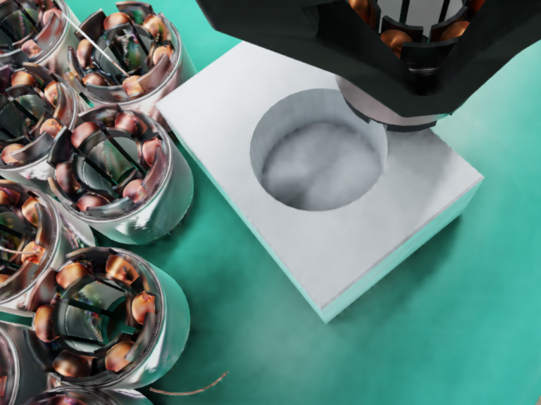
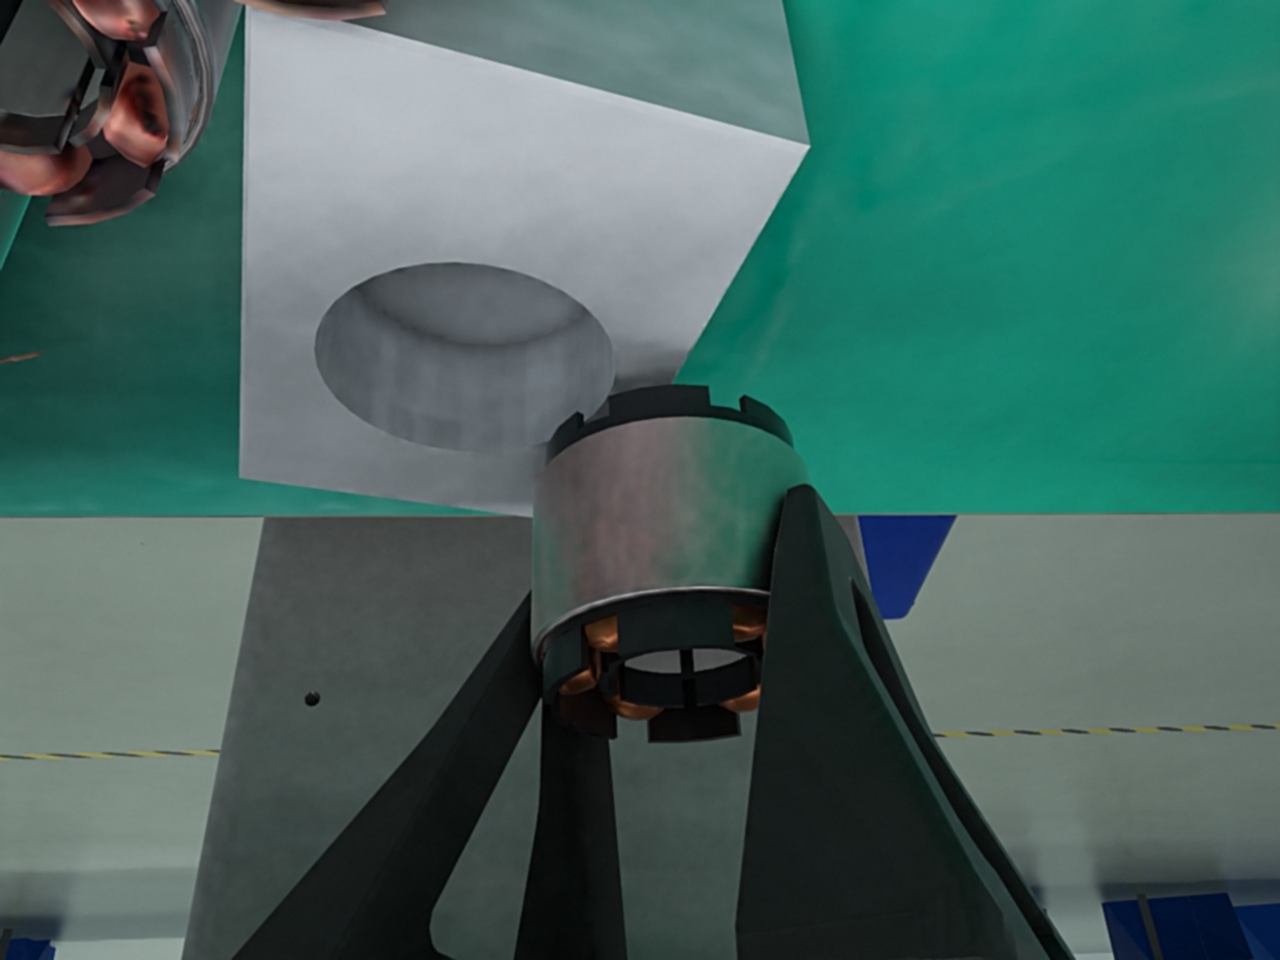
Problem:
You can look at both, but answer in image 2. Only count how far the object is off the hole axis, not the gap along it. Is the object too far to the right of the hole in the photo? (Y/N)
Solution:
Y

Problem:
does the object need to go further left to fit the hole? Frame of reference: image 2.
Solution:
yes

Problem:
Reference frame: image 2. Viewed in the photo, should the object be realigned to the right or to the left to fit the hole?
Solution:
Left

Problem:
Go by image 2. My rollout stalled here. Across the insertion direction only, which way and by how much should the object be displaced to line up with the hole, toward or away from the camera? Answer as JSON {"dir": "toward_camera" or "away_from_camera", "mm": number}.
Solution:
{"dir": "toward_camera", "mm": 12}
